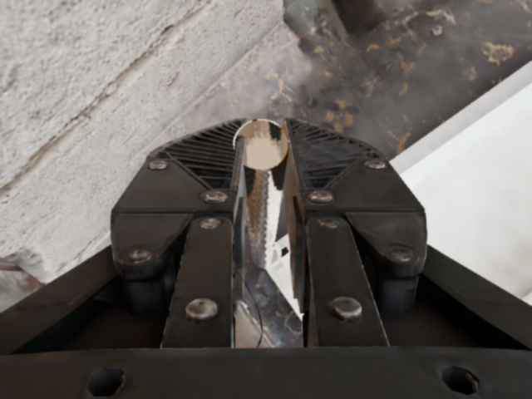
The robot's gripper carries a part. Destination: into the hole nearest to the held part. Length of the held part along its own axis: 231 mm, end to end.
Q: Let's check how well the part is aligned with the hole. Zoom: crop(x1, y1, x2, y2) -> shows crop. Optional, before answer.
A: crop(230, 210, 330, 310)
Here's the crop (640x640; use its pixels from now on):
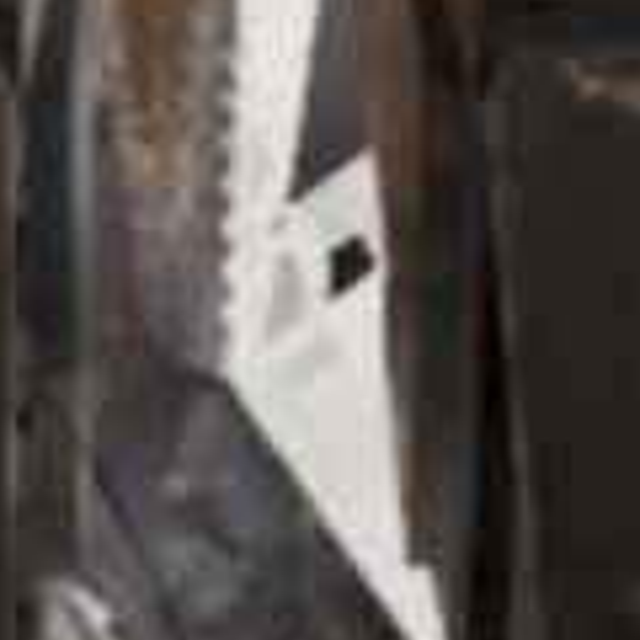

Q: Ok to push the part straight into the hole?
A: No. Tilt the part's tail end 4° toward the bottom of the picture, pivoting on its lower end. Move the part 5.0 mm right and 3.9 mm toward the top of the picture. Then slide it straight in.

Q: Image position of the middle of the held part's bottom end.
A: (206, 304)

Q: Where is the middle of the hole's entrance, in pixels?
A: (247, 276)

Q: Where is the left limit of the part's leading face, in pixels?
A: (142, 304)

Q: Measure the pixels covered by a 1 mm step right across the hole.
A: 8.1

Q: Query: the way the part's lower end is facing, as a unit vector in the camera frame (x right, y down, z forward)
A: [-0.01, 0.26, 0.96]

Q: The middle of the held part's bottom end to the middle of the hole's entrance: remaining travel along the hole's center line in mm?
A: Can't tell exactly from nearly end-on: about 0 to 21 mm. A side view would help.

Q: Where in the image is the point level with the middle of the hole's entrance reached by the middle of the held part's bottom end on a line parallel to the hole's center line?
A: (206, 307)

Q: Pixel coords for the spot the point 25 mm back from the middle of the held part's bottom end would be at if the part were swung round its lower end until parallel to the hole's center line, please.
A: (205, 289)
